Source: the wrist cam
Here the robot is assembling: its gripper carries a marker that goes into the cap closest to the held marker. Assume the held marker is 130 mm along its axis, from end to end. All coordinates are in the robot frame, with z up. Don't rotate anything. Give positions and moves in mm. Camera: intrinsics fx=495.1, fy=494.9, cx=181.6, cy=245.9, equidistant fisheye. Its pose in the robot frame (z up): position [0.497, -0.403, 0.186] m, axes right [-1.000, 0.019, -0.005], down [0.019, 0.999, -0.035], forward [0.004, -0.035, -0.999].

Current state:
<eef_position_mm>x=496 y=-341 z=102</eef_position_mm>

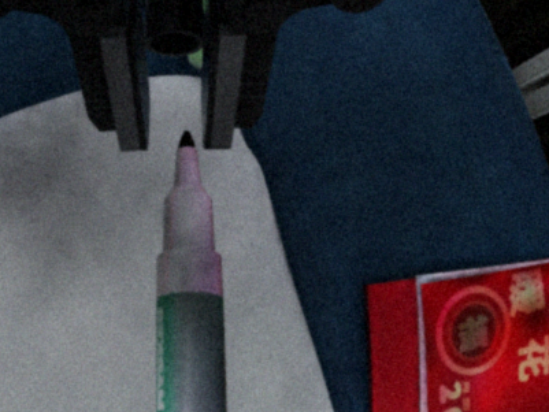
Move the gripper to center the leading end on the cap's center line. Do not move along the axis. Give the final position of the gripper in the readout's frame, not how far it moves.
x=499 y=-341 z=108
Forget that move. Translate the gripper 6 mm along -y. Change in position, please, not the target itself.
x=0 y=-6 z=0
